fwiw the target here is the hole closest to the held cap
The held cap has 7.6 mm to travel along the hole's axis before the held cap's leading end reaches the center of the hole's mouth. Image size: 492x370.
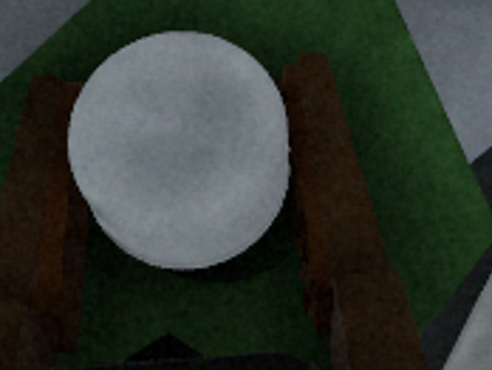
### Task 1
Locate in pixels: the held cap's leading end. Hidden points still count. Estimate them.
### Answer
[187, 163]

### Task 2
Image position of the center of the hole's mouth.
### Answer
[217, 168]

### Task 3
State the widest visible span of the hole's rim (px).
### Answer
217 px

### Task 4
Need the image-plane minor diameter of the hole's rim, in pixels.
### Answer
213 px

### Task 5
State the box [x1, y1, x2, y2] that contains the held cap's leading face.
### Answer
[86, 70, 290, 270]

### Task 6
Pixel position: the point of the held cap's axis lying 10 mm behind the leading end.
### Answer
[180, 141]

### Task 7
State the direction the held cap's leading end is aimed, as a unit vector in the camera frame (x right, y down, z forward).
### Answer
[0.06, 0.50, 0.87]

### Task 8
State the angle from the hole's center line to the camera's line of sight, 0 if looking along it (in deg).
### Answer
15°

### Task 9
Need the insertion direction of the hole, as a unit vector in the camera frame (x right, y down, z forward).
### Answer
[0.07, 0.45, 0.89]

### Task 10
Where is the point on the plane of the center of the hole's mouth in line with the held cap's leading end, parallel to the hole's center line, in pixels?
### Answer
[192, 176]
